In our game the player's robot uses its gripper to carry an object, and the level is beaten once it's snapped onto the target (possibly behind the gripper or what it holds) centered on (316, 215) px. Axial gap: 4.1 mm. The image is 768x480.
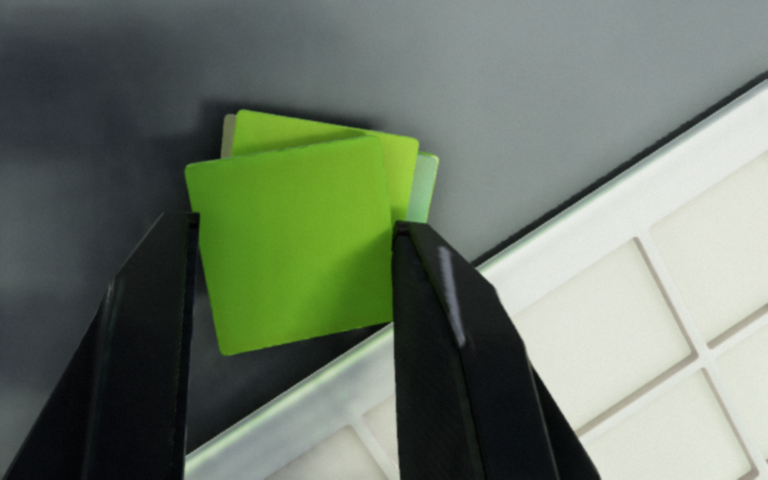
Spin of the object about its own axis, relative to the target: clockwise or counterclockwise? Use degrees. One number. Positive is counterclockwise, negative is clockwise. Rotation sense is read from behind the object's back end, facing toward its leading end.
18

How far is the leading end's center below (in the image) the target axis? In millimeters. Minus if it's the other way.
3

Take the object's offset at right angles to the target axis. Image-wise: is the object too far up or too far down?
Too far down

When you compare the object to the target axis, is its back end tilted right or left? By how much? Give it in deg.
right, 2°

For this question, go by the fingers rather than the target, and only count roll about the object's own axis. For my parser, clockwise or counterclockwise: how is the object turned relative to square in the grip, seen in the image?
counterclockwise

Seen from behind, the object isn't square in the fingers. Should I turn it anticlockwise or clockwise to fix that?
clockwise

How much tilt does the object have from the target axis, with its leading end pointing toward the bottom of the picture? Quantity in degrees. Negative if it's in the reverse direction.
3
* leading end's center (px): (297, 242)
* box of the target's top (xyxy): [212, 108, 420, 312]
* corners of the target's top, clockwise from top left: (236, 108), (420, 138), (390, 312), (212, 293)
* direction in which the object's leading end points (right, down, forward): [-0.22, -0.16, 0.96]
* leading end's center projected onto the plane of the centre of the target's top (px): (295, 236)
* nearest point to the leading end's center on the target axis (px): (319, 220)
